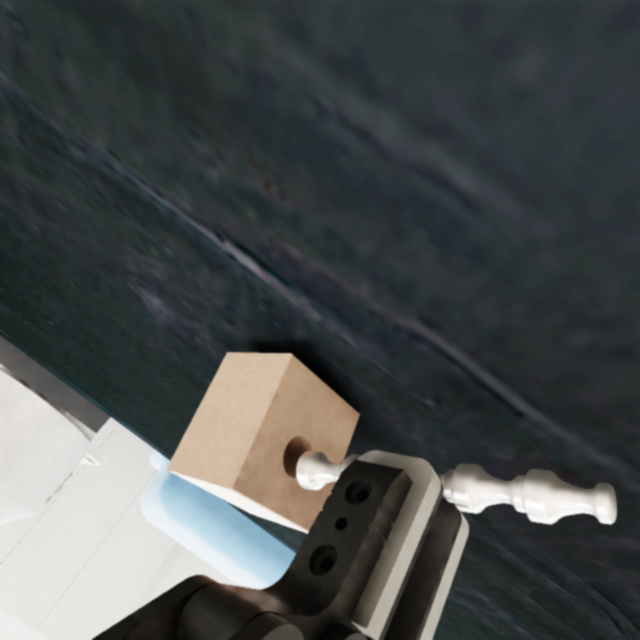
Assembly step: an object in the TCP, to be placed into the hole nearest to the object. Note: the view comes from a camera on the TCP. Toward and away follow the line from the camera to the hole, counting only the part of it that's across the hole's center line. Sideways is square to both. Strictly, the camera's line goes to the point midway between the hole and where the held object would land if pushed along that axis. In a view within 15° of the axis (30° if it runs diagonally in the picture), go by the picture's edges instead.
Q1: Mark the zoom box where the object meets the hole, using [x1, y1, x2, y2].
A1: [200, 380, 370, 550]
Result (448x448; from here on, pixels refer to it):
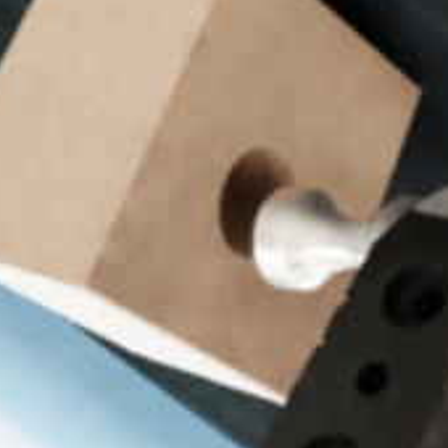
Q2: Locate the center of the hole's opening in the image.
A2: (258, 202)
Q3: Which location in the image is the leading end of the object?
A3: (283, 236)
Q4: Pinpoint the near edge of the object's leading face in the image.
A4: (252, 229)
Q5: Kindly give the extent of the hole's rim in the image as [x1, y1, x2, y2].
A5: [219, 147, 295, 258]
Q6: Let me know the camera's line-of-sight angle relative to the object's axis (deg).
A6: 49
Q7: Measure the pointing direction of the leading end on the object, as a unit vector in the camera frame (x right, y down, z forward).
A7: [-0.77, 0.10, 0.63]
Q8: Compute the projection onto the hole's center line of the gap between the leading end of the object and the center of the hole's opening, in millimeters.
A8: 12.8
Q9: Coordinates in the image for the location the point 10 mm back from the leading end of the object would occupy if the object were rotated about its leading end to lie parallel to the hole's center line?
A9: (350, 251)
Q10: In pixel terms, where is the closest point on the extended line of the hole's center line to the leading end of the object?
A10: (335, 218)
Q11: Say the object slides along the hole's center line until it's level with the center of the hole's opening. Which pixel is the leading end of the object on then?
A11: (206, 218)
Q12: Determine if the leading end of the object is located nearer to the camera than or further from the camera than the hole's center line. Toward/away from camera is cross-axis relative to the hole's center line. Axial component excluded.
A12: nearer
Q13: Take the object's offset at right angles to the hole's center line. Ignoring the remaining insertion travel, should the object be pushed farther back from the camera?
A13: Yes.
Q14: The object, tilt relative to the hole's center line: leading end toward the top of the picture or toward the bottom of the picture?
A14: down
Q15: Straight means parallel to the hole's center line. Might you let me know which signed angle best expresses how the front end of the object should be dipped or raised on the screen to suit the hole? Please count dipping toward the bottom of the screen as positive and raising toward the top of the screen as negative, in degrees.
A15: -5°
